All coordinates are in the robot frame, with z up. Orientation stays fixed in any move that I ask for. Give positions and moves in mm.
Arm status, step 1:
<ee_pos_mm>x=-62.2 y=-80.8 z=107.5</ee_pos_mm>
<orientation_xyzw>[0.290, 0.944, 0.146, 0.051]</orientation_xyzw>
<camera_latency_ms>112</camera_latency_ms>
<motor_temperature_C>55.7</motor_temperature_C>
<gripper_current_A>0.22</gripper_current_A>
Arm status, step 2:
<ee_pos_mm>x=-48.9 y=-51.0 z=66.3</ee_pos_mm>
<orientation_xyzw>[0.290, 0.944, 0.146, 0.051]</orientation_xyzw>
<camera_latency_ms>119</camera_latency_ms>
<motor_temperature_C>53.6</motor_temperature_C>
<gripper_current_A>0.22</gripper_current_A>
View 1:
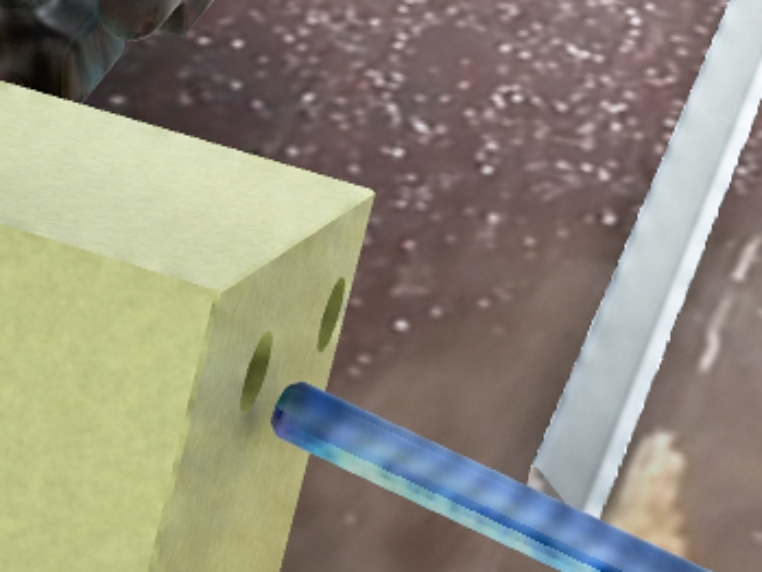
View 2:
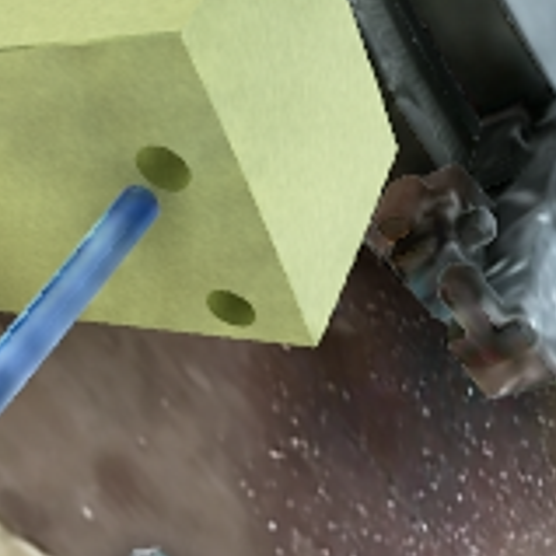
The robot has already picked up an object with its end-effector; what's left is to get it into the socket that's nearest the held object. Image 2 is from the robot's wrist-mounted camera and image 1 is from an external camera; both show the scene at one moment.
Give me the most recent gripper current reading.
0.22 A

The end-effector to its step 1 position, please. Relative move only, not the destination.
x=-13.3 y=-29.8 z=41.2
